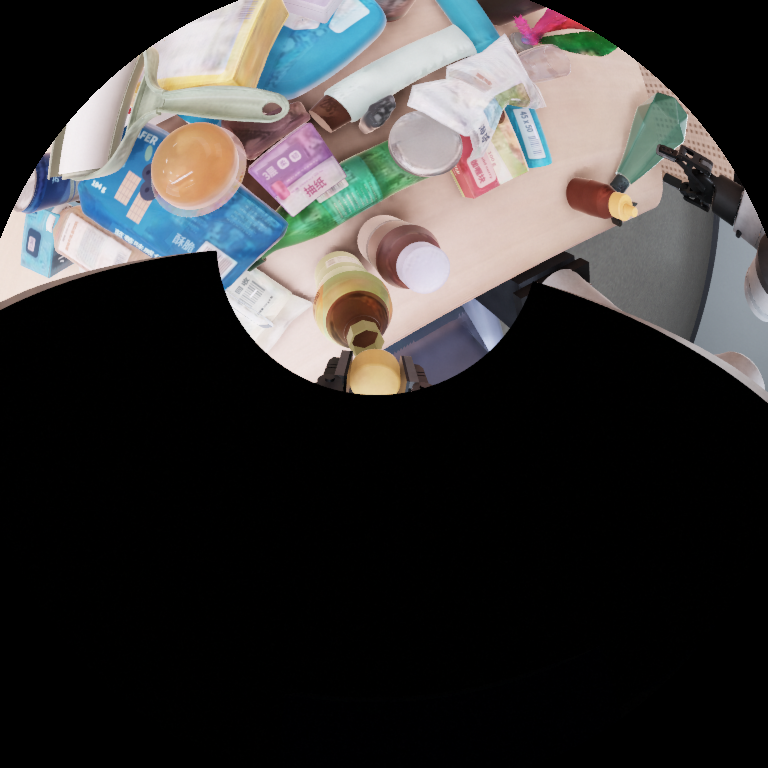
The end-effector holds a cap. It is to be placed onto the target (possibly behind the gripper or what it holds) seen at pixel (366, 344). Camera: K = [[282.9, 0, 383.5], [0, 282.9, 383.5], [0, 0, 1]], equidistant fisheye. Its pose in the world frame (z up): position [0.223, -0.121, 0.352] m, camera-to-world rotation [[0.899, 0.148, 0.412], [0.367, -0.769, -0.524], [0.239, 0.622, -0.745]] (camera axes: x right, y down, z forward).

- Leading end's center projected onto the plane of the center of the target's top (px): (366, 346)
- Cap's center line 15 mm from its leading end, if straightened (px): (380, 383)

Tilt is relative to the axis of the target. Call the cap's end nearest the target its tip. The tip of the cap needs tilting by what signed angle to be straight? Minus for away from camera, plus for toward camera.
+4°
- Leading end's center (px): (375, 368)
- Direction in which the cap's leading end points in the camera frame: [-0.01, -0.63, 0.78]

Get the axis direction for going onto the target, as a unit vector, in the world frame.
[0.00, 0.00, -1.00]
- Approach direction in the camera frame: [-0.24, -0.62, 0.75]
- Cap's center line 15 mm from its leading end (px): (374, 383)

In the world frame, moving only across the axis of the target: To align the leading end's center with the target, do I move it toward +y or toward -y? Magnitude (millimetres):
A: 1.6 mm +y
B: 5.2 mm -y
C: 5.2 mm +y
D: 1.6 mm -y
A

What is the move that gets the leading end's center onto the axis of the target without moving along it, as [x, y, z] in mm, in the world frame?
[-0.5, 1.6, 0.0]

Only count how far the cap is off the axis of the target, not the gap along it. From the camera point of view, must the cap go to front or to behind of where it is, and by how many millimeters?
To front, 1.5 mm

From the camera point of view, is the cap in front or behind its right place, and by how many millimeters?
Behind, 1.5 mm
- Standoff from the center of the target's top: 27.8 mm

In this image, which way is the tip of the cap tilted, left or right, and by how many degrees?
Right, 13 degrees
